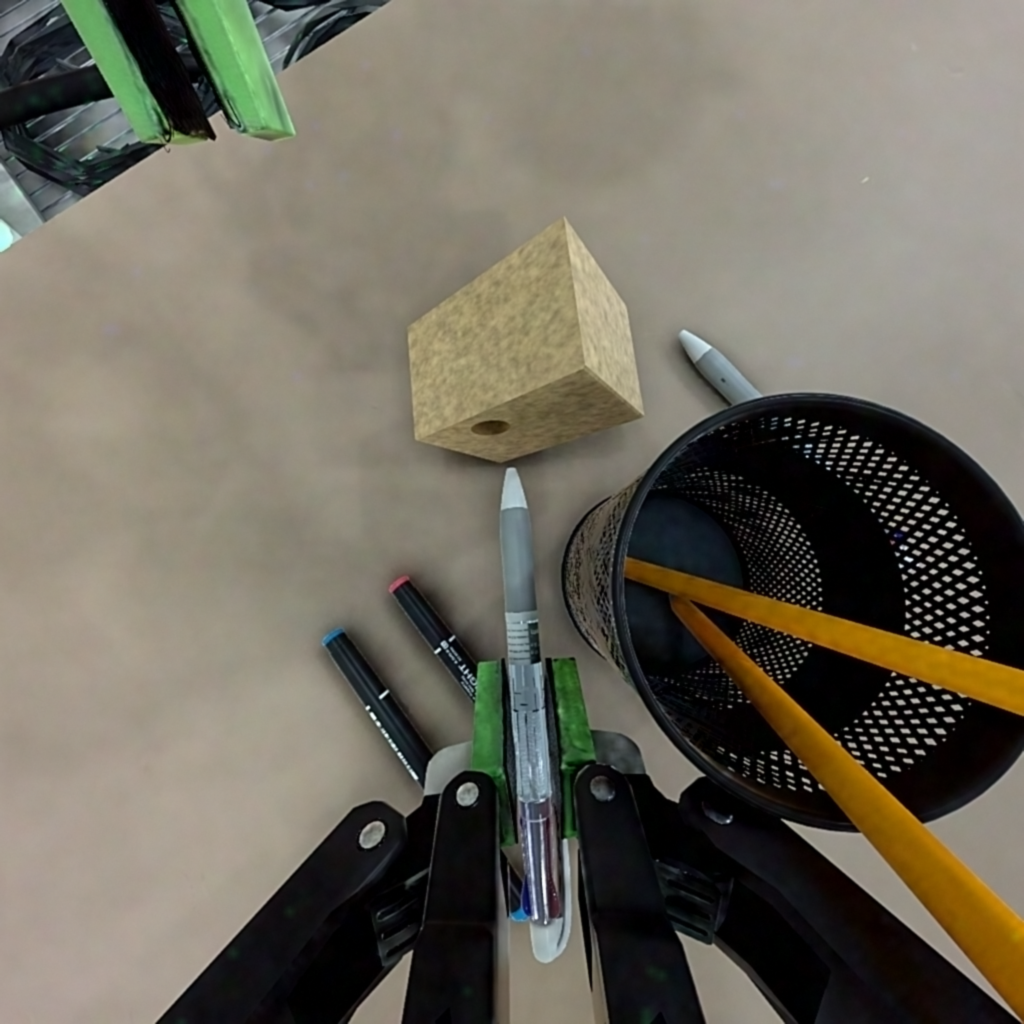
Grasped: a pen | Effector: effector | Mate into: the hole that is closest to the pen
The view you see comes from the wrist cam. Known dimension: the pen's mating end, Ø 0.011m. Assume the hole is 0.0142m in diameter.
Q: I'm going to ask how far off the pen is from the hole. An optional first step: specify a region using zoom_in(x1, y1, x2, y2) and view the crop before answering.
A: zoom_in(410, 350, 610, 550)
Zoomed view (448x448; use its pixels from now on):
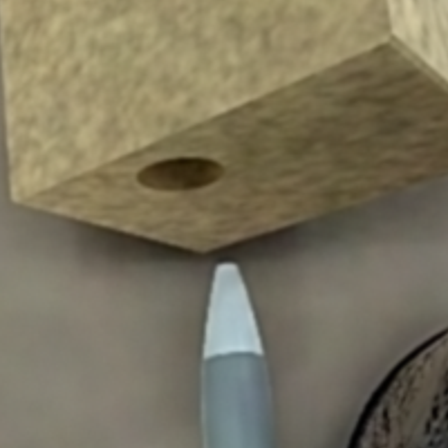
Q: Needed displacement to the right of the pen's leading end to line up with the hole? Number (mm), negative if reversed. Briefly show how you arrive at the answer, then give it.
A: Leading end at [226, 266], hole at [180, 175]
Gap along the axis ≈ 14.3 mm
Pushed straight in, it lands at [217, 183]
Its miss has a component of 36.1 px to the right
Scale that way ≈ 6.17 px/mm
Offset = 36.1 / 6.17 = 5.9 mm
So: -5.9
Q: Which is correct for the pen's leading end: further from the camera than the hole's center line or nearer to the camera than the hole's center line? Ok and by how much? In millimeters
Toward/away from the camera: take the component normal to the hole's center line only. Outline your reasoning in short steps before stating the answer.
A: Leading end at [226, 266], hole at [180, 175]
Gap along the axis ≈ 14.3 mm
Pushed straight in, it lands at [217, 183]
Its miss has a component of 11.6 px further from the camera
Scale that way ≈ 2.26 px/mm
Offset = 11.6 / 2.26 = 5.1 mm
So: 5.1 mm further
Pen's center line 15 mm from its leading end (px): [232, 356]
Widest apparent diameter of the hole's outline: 89 px
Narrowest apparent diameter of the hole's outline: 33 px
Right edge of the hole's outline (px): [225, 170]
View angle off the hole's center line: 69°
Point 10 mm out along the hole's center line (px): [186, 235]
